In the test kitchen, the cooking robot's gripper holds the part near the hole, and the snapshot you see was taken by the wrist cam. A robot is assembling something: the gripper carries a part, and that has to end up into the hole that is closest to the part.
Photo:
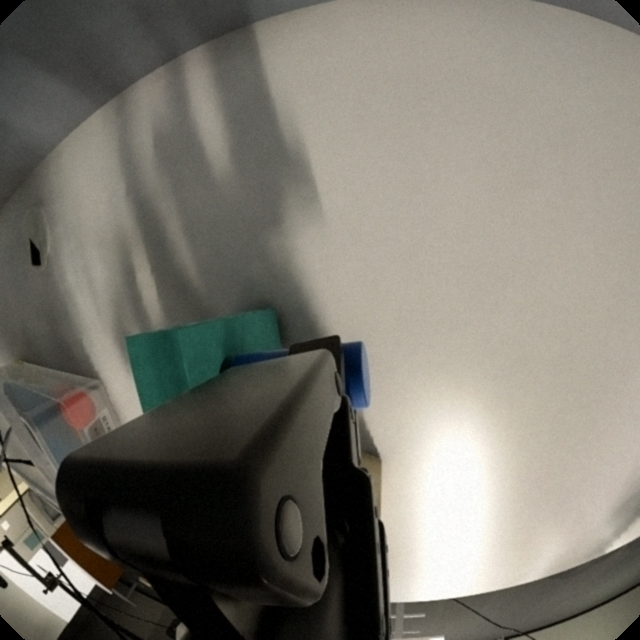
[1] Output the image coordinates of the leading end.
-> (242, 383)
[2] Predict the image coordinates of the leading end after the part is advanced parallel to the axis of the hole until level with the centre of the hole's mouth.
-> (238, 384)
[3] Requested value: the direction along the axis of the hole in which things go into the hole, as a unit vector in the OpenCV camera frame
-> [-0.96, 0.13, 0.24]
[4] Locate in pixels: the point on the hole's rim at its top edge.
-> (234, 353)
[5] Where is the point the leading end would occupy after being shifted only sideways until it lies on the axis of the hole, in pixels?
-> (240, 384)
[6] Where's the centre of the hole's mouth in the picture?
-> (236, 384)
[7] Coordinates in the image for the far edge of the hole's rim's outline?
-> (250, 383)
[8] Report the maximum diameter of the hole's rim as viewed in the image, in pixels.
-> 62
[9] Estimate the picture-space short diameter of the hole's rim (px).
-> 32
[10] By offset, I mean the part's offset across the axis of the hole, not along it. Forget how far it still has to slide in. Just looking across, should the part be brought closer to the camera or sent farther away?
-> closer
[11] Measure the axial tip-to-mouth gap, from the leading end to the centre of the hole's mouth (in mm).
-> 3
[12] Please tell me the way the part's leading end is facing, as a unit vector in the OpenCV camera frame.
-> [-0.96, 0.13, 0.24]
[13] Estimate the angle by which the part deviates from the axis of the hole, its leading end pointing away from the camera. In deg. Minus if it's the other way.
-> 0
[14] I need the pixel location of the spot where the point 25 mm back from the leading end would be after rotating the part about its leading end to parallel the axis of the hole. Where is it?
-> (290, 380)
